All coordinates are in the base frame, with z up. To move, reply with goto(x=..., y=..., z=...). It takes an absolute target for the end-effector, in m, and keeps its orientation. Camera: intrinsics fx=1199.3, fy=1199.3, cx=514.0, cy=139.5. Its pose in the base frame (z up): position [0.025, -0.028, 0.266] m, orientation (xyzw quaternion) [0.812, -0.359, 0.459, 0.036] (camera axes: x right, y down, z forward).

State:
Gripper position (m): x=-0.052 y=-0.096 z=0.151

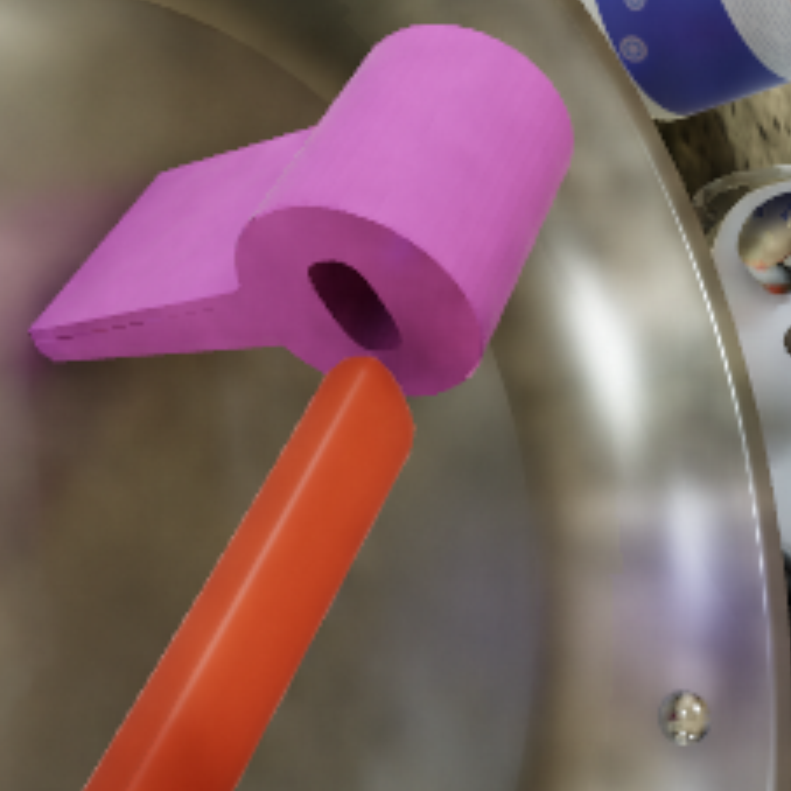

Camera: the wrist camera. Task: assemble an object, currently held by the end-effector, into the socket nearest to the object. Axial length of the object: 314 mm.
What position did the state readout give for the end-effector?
x=-0.052 y=-0.096 z=0.151

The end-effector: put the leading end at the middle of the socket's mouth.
goto(x=-0.045, y=-0.087, z=0.148)

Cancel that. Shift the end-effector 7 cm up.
goto(x=-0.052, y=-0.096, z=0.221)
